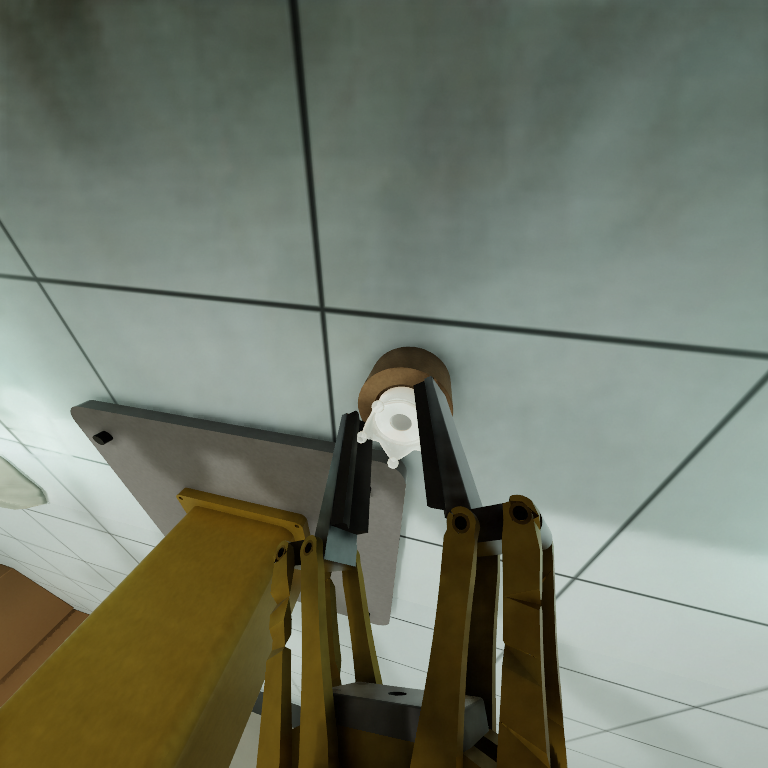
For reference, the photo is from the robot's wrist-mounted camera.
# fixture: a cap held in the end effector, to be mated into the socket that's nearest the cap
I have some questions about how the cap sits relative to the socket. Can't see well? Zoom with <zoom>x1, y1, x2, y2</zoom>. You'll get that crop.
<zoom>340, 340, 470, 470</zoom>
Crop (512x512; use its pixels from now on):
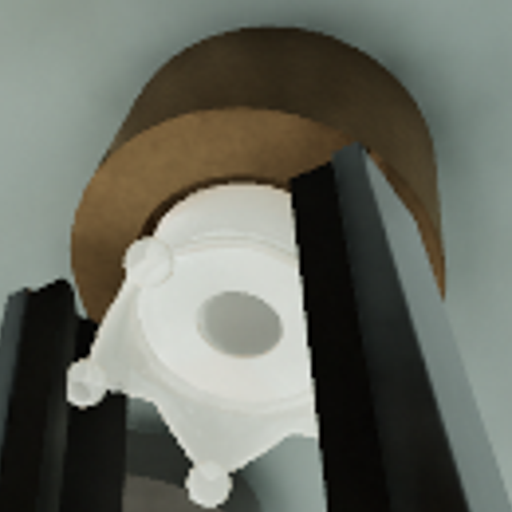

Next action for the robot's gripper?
Move the cap 3.4 mm further from the camera. Then slide it straight in.

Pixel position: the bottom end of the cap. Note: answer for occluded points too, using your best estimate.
(251, 274)

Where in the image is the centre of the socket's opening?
(250, 280)

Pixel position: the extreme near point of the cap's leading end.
(271, 186)

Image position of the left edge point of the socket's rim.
(133, 253)

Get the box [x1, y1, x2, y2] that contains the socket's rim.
[132, 175, 372, 374]

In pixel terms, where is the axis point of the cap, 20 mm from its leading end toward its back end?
(234, 344)

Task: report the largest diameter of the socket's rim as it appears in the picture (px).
243 px

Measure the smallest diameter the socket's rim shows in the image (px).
195 px

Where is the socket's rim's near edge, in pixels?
(273, 178)

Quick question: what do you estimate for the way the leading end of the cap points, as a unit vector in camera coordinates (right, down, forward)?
[0.21, -0.48, 0.85]

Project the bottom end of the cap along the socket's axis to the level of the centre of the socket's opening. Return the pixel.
(253, 265)

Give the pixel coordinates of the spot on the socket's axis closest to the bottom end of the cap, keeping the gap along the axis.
(248, 289)

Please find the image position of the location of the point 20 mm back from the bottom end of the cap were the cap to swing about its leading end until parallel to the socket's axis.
(235, 344)
